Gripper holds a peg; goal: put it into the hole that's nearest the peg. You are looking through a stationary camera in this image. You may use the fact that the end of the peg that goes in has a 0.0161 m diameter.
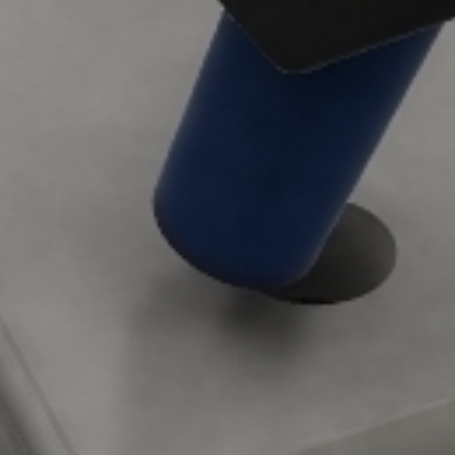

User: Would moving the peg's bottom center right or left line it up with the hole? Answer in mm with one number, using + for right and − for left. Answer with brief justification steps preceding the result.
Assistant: Bottom at (234, 225), hole at (311, 247)
Gap along the axis ≈ 7.3 mm
Pushed straight in, it lands at (235, 287)
Its miss has a component of 76.0 px left
Scale that way ≈ 10.21 px/mm
Offset = 76.0 / 10.21 = 7.4 mm
Answer: 7.4
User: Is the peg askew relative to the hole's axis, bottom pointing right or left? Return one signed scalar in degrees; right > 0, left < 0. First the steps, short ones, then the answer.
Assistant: Bottom at (234, 225)
10 mm back along its center line: (271, 147)
If it were straight, that would be at (234, 132)
The difference has a component of 37.6 px right
At about 11.49 px/mm, that's 37.6 / 11.49 = 3.3 mm
Its upper end leans asin(3.3 / 10) = 19° that way, so its bottom points left
Answer: -19
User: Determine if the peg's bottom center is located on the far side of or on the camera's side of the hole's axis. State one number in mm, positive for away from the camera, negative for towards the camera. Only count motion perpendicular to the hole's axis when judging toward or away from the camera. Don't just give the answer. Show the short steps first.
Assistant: Bottom at (234, 225), hole at (311, 247)
Gap along the axis ≈ 7.3 mm
Pushed straight in, it lands at (235, 287)
Its miss has a component of 42.3 px towards the camera
Scale that way ≈ 6.63 px/mm
Offset = 42.3 / 6.63 = 6.4 mm
Answer: -6.4
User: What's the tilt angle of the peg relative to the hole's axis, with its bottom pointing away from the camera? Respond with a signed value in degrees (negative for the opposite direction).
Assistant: 7
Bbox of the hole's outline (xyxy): [227, 195, 396, 302]
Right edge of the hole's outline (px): (396, 249)
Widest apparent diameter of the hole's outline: 169 px
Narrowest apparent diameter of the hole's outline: 108 px
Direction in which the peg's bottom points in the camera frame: [-0.37, 0.49, 0.79]
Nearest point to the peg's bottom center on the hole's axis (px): (314, 185)
